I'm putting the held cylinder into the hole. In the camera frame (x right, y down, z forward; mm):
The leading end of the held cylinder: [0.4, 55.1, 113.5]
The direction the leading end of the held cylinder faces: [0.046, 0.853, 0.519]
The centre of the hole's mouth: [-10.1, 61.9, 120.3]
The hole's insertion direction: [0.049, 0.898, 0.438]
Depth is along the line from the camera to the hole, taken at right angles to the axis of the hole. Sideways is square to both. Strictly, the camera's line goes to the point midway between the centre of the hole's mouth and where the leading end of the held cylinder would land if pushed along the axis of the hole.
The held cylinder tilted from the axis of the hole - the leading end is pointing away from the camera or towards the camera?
Away

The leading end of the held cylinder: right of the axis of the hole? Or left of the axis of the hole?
Right

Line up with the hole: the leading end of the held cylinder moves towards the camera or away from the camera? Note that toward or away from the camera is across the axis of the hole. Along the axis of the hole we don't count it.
Away

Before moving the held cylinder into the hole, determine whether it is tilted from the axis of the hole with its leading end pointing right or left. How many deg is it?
Right, 0.5°
